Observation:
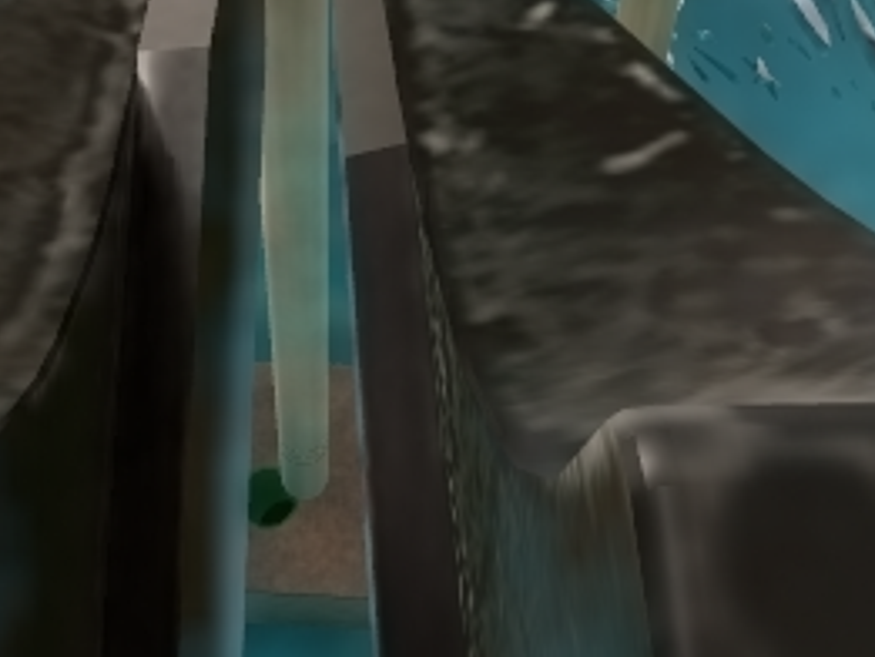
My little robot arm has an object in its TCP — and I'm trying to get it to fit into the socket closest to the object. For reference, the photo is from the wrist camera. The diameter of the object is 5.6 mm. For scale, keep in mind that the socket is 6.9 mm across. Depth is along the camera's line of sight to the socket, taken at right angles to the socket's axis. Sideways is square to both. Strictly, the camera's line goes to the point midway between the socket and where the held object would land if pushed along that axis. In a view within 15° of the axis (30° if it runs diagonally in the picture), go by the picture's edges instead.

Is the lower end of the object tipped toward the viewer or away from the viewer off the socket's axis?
away

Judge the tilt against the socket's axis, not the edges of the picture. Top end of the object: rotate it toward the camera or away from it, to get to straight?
Away

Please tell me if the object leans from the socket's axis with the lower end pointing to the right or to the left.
left

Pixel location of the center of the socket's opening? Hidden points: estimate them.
[267, 497]

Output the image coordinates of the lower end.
[304, 477]

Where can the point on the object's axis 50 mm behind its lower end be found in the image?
[300, 361]

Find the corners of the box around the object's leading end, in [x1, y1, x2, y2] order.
[281, 454, 328, 501]

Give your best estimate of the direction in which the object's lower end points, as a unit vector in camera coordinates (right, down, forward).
[0.01, 0.47, 0.88]

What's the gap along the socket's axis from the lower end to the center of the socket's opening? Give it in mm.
5.7 mm

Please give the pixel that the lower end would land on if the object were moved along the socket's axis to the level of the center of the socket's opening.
[311, 490]

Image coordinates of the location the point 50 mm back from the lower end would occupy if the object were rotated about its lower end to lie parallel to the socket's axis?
[235, 349]
